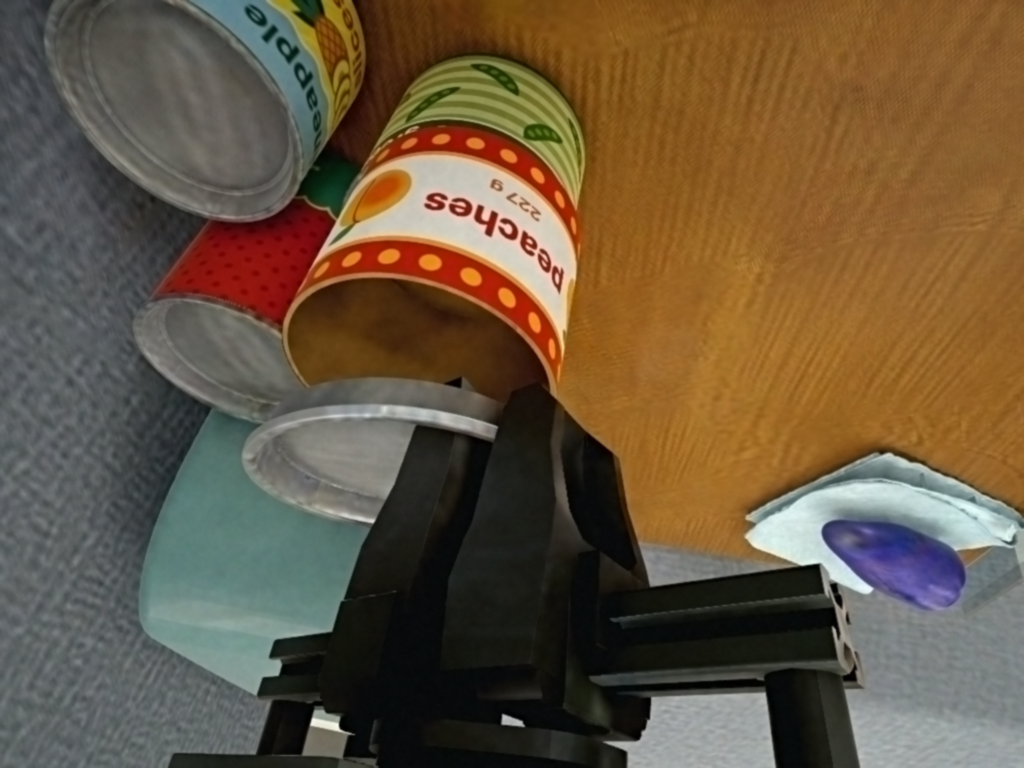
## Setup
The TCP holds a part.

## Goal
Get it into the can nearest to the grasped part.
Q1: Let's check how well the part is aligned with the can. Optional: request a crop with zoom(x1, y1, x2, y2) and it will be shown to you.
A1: zoom(160, 180, 660, 680)
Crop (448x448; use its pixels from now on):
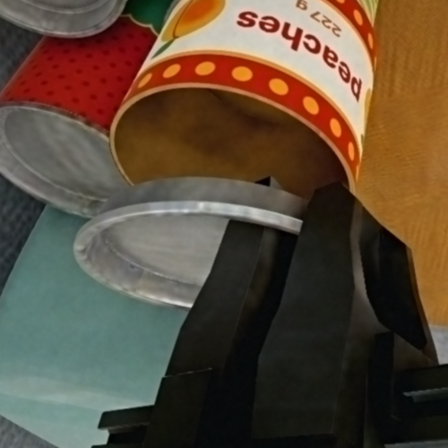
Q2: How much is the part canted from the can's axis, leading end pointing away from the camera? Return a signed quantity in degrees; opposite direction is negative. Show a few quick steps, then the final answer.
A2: Leading end at (226, 239)
10 mm back along its center line: (220, 278)
If it were straight, that would be at (214, 275)
The difference has a component of 1.5 px farther from the camera
At about 1.86 px/mm, that's 1.5 / 1.86 = 0.8 mm
Its back end leans asin(0.8 / 10) = 5° that way, so its leading end points closer to the camera
=> -5
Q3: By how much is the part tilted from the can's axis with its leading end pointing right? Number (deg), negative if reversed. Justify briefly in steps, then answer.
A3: Leading end at (226, 239)
10 mm back along its center line: (220, 278)
If it were straight, that would be at (214, 275)
The difference has a component of 7.0 px right
At about 4.28 px/mm, that's 7.0 / 4.28 = 1.6 mm
Its back end leans asin(1.6 / 10) = 9° that way, so its leading end points left
=> -9
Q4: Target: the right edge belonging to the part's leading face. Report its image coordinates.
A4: (343, 258)
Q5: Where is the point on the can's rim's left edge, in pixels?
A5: (113, 137)
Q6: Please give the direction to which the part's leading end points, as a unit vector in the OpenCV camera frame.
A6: [0.05, -0.86, 0.50]
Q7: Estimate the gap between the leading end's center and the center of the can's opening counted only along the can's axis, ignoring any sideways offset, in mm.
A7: 18.5
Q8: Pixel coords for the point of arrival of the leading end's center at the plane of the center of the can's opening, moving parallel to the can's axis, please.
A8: (245, 181)
